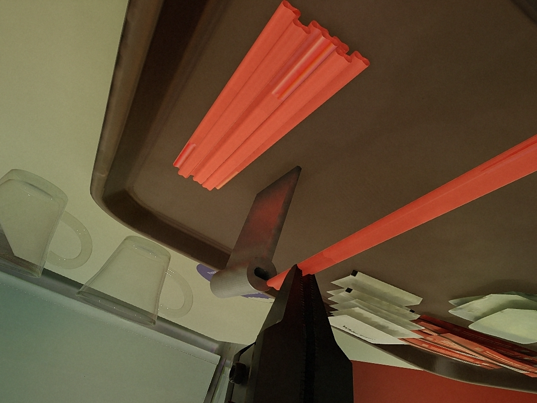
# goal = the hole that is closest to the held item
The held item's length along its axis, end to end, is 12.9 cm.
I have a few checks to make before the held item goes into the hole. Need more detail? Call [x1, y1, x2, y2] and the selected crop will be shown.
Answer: [220, 230, 320, 330]
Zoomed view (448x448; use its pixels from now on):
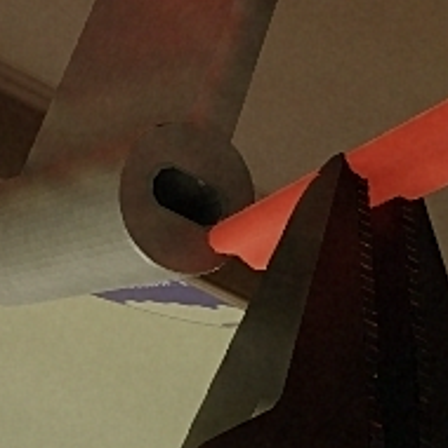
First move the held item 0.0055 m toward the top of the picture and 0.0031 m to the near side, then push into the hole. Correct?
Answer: No. Tilt the held item's back end 7.2 degrees toward the bottom of the picture, pivoting on its leading end. Then make that move, and push it straight in.
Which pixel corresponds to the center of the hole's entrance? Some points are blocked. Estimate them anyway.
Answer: (188, 196)
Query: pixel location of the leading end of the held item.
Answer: (240, 247)
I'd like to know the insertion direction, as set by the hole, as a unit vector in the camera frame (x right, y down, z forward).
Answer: [-0.46, 0.28, 0.84]
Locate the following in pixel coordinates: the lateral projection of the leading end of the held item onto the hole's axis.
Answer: (197, 194)
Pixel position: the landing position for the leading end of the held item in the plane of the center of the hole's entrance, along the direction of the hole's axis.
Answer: (230, 249)
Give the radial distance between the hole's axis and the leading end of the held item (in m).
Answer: 0.0063
